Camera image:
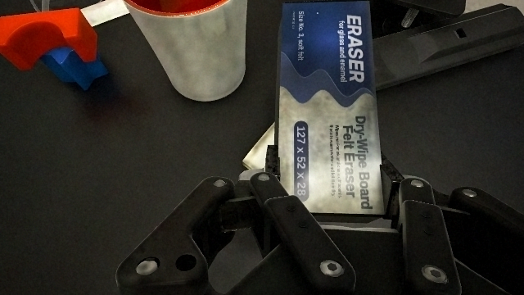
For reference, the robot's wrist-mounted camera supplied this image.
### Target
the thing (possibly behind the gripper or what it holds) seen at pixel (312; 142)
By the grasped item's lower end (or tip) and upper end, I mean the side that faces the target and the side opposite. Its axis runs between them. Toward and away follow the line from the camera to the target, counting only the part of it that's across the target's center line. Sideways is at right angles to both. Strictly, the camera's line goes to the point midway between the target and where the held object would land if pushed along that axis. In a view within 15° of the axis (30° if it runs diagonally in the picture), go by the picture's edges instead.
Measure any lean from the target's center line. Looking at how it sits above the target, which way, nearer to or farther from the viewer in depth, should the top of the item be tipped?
Away from the viewer
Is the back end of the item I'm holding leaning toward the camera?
Yes.
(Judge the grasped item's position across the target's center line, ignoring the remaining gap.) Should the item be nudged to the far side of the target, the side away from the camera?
Yes
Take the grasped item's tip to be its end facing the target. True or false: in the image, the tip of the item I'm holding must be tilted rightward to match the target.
False
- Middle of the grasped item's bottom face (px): (318, 117)
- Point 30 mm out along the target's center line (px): (319, 126)
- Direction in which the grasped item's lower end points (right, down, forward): [0.07, 0.30, 0.95]
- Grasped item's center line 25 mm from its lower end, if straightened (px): (326, 95)
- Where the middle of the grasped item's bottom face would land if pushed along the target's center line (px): (303, 155)
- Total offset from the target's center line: 14.9 mm
